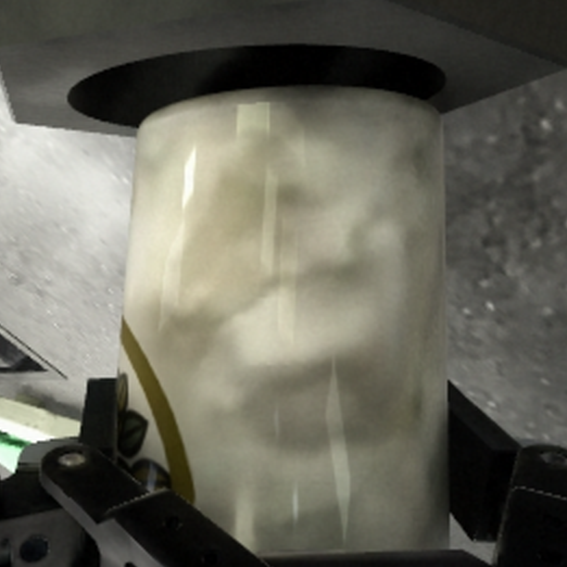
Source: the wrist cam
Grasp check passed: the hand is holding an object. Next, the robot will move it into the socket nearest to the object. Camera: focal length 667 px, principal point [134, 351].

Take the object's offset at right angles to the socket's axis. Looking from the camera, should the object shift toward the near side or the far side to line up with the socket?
Near side
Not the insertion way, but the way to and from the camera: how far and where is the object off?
9.8 mm too far from the camera
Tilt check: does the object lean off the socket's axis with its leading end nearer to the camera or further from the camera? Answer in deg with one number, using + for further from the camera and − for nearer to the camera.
1
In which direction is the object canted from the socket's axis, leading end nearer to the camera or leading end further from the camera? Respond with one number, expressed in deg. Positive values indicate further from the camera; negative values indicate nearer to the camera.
1
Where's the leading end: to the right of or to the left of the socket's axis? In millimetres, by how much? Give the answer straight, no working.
7.6 mm right
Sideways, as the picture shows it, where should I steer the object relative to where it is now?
Further left
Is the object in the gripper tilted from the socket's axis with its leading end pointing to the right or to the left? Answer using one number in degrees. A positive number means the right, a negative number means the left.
1
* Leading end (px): [283, 120]
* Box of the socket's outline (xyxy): [67, 44, 446, 132]
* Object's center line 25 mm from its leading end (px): [279, 233]
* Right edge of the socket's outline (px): [440, 90]
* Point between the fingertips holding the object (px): [258, 398]
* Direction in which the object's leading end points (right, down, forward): [0.01, -0.99, -0.13]
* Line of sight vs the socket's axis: 78°
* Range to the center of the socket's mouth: 15.3 cm
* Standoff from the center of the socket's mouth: 2.7 mm
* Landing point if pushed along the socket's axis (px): [283, 108]
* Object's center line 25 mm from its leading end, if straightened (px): [280, 233]
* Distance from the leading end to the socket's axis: 12.4 mm
